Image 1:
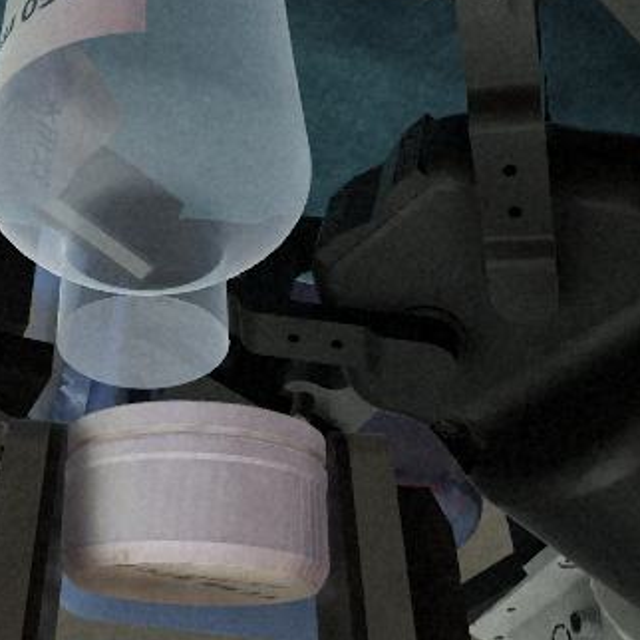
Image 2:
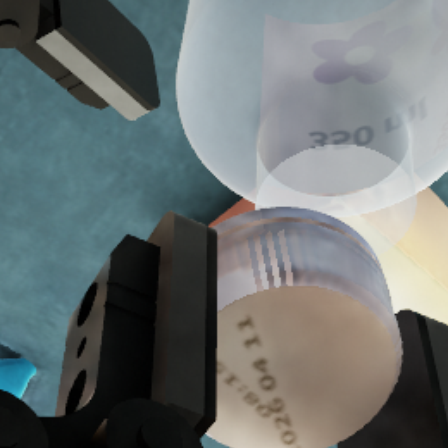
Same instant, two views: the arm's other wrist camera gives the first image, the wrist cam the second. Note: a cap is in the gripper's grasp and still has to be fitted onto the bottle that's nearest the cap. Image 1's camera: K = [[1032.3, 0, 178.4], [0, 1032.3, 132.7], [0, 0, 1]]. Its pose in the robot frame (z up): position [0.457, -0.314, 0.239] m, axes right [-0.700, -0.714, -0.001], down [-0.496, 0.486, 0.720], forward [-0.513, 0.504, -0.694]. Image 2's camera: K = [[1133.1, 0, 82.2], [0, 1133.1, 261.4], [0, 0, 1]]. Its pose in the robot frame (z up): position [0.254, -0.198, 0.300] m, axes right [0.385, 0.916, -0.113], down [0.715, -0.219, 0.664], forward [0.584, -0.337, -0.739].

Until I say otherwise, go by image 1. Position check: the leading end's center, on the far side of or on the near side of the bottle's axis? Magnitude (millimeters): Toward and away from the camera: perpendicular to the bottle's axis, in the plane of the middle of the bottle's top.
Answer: 7.0 mm to the near side
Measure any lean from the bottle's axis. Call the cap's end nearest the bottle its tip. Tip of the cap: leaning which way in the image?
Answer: Right
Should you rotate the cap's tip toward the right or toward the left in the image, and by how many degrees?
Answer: Toward the left, 2°
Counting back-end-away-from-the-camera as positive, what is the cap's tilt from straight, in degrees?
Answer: 11 degrees
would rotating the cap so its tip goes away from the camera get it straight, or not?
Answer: yes
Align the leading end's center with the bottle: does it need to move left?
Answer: yes
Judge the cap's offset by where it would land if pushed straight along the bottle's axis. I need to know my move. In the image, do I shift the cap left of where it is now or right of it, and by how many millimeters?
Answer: Left of it, 7.4 mm
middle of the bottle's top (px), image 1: (142, 344)
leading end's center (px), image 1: (196, 441)
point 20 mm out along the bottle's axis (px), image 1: (139, 475)
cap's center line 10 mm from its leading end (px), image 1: (193, 522)
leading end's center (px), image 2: (273, 301)
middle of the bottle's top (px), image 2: (334, 208)
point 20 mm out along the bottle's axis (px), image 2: (341, 294)
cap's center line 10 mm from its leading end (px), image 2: (283, 341)
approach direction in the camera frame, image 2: [0.11, -0.66, 0.74]
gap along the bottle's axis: 18.8 mm
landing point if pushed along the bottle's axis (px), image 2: (272, 221)
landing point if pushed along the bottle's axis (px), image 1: (194, 317)
